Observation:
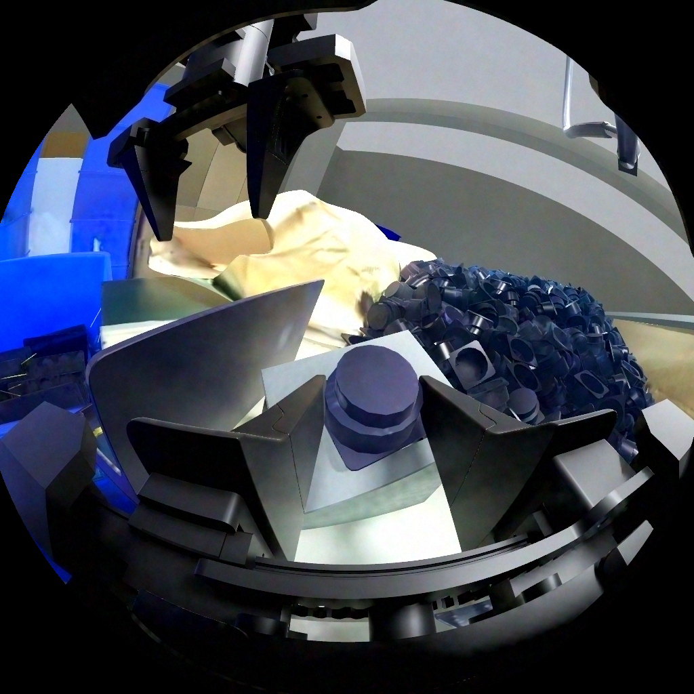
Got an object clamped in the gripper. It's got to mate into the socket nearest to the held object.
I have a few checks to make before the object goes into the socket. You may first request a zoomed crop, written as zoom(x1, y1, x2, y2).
zoom(260, 240, 540, 520)
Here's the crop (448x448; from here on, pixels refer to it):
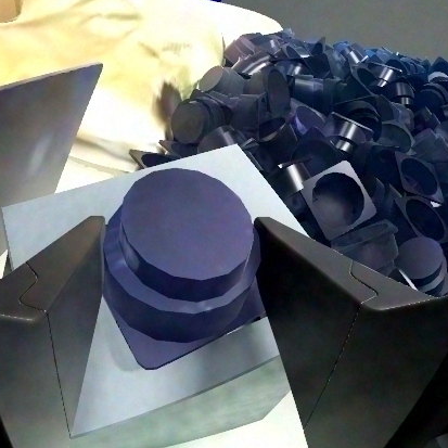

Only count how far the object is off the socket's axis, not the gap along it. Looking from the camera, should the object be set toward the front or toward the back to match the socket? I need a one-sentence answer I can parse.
It should be set toward the back.

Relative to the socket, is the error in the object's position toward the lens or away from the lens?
Toward the lens

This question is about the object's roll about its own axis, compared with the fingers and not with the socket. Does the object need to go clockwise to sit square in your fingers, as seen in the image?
Yes

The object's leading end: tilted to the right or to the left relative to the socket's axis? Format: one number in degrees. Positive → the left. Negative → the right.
1

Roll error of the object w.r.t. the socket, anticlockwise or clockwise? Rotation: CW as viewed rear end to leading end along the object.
Anticlockwise

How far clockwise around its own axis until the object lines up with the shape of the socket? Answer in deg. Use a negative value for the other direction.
5

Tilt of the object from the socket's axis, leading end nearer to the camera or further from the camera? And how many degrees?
Nearer, 1 degree

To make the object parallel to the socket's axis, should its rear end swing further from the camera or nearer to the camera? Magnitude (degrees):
Nearer, 1 degree
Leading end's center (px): (176, 280)
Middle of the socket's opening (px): (168, 273)
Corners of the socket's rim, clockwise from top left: (68, 235), (204, 194), (278, 311), (118, 376)
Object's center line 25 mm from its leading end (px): (185, 228)
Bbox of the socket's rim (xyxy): [68, 194, 278, 376]
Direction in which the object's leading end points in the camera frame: [-0.01, 0.71, 0.70]
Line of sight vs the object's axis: 31 degrees
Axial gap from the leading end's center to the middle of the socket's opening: 0.9 mm
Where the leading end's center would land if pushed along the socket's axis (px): (176, 281)
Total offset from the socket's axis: 3.5 mm
